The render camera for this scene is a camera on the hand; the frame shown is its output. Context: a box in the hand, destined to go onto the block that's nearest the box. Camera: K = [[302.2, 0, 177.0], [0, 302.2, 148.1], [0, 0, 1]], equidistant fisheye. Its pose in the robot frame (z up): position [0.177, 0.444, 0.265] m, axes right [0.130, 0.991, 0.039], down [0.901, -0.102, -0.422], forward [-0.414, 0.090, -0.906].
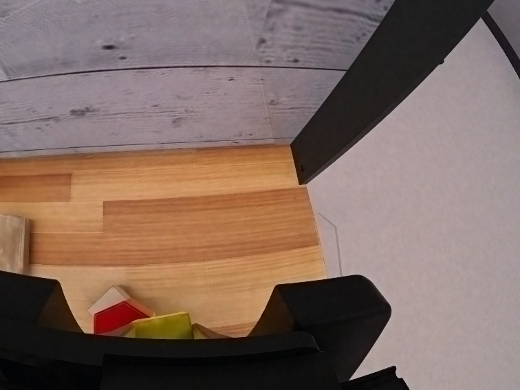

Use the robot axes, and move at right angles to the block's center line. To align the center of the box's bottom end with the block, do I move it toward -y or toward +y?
-y

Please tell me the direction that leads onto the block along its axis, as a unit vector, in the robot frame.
[0.00, 0.00, -1.00]

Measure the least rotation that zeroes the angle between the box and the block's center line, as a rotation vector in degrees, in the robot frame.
[1, 4, 0]

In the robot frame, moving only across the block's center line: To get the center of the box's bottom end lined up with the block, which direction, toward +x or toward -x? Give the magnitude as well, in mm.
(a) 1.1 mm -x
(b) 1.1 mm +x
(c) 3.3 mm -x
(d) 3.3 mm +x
c

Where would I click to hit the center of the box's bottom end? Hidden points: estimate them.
x=165, y=340

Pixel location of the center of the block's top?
x=122, y=333

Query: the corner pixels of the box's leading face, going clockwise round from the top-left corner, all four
x=134, y=319, x=185, y=311, x=195, y=359, x=144, y=368

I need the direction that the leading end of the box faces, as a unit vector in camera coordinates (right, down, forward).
[-0.04, 0.49, 0.87]

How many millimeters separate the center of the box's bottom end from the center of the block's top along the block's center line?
Hard to tell from nearly end-on: about 8 to 28 mm. A look from the side would settle it.

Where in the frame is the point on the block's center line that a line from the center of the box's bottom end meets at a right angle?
x=117, y=338

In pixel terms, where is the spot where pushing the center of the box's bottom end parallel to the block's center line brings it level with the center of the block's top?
x=165, y=334
